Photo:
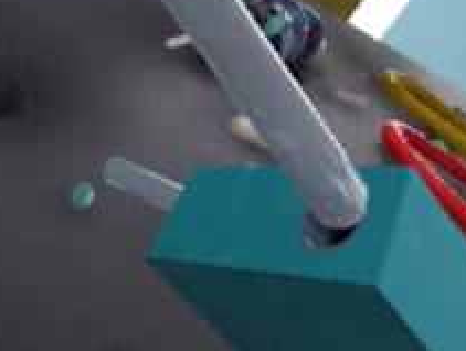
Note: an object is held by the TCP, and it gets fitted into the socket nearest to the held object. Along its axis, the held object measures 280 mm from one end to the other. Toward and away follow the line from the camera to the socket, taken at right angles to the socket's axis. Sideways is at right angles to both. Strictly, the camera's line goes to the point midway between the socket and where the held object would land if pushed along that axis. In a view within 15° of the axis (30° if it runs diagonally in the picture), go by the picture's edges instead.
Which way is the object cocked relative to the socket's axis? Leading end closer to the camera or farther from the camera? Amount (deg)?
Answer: 7° closer
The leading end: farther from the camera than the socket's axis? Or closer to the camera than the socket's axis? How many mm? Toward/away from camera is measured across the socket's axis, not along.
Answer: 3 mm closer
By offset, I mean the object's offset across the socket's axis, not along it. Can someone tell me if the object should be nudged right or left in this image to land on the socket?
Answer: It should be nudged left.
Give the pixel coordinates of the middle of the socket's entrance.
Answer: (331, 217)
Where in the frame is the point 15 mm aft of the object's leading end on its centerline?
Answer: (284, 120)
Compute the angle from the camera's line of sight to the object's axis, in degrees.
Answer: 53
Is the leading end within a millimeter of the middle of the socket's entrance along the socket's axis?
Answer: yes
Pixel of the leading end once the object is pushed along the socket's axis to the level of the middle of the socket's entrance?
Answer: (354, 219)
